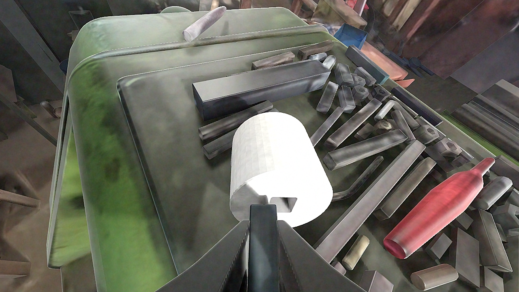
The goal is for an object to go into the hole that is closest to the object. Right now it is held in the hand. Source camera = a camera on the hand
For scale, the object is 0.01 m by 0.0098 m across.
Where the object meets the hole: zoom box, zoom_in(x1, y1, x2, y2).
zoom_in(180, 122, 350, 292)
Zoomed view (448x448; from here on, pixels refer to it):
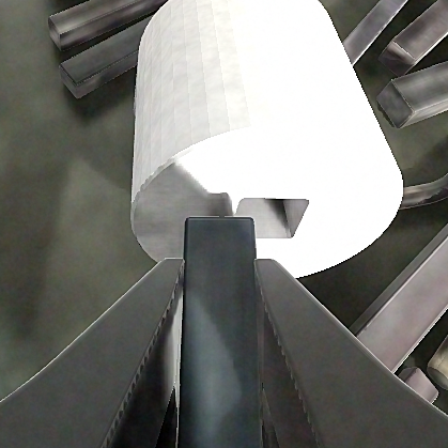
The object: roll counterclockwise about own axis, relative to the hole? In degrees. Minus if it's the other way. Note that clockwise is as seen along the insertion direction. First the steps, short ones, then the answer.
Across its leading end, its midline runs from (186, 227) to (253, 227)
Matched to the hole, that would run from (186, 225) to (252, 229)
So it's rolled about 10° counterclockwise
So: 10
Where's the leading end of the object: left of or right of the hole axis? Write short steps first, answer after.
Leading end at (219, 227), hole at (267, 219)
Gap along the axis ≈ 3.8 mm
Pushed straight in, it lands at (217, 204)
Its miss has a component of 47.8 px left
Scale that way ≈ 6.41 px/mm
Offset = 47.8 / 6.41 = 7.5 mm
So: Left
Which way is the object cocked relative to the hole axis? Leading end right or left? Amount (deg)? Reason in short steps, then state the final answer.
Leading end at (219, 227)
20 mm back along its center line: (220, 389)
If it were straight, that would be at (235, 380)
The difference has a component of 18.7 px left
At about 8.37 px/mm, that's 18.7 / 8.37 = 2.2 mm
Its back end leans asin(2.2 / 20) = 6° that way, so its leading end points right
So: Right, 6°
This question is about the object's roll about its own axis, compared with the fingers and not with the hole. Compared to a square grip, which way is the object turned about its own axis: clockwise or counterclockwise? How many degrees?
Clockwise, 1°
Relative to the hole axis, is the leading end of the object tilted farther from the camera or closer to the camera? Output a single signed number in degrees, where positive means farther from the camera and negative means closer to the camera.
-12
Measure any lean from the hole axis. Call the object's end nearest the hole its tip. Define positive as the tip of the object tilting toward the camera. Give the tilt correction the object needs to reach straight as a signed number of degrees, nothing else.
-12
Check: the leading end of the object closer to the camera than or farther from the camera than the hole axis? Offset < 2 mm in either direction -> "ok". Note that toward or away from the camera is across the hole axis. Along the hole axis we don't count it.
Closer
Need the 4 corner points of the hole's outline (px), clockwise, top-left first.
(240, 197), (311, 199), (292, 239), (227, 238)
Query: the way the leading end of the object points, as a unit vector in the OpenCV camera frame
[0.01, -0.80, 0.60]
